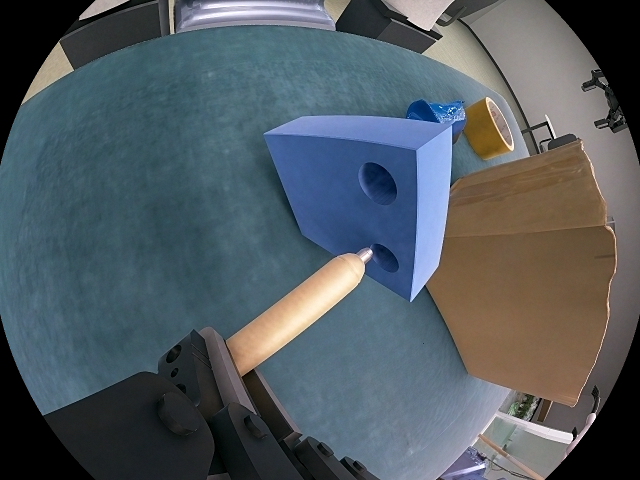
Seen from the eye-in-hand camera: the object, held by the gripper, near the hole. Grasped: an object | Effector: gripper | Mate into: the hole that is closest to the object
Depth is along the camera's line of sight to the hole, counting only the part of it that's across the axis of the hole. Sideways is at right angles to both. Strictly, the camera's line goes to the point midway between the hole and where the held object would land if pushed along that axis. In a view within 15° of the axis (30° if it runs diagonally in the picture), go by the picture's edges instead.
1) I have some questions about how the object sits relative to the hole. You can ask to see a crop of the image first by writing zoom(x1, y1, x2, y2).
zoom(240, 200, 450, 410)
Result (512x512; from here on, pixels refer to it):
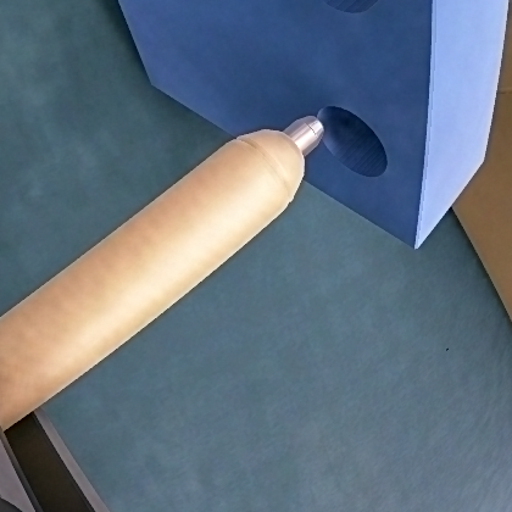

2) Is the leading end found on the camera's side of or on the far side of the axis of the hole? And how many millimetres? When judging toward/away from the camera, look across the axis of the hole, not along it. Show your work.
Leading end at (317, 123), hole at (350, 142)
Gap along the axis ≈ 6.5 mm
Pushed straight in, it lands at (343, 98)
Its miss has a component of 25.4 px towards the camera
Scale that way ≈ 3.19 px/mm
Offset = 25.4 / 3.19 = 8.0 mm
So: 8.0 mm to the camera's side

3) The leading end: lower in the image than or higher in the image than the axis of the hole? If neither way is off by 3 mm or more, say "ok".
Higher

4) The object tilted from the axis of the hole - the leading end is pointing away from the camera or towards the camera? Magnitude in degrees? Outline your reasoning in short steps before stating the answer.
If it were straight, the object would be seen about 61° from end-on
It's seen about 64° from end-on
Its tail end leans 64 - 61 = 3° away from the camera, so its leading end points towards the camera
So: 3° towards

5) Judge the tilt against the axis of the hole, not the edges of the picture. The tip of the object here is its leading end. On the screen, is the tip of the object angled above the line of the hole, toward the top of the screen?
No

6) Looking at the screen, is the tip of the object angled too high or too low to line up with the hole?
Too low

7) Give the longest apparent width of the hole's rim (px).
89

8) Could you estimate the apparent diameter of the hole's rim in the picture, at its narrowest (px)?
45

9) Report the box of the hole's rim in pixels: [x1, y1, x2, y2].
[316, 106, 387, 177]

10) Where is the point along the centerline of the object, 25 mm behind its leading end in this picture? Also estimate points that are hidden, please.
(191, 229)

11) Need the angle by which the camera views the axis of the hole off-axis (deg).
60

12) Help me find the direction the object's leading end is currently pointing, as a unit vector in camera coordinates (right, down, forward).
[0.76, -0.57, 0.30]

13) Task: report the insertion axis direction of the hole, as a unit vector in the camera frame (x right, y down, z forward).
[0.73, -0.58, 0.36]

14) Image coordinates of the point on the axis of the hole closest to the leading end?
(326, 167)

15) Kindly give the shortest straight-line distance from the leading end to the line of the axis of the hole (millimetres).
10.0

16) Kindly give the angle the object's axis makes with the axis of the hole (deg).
4
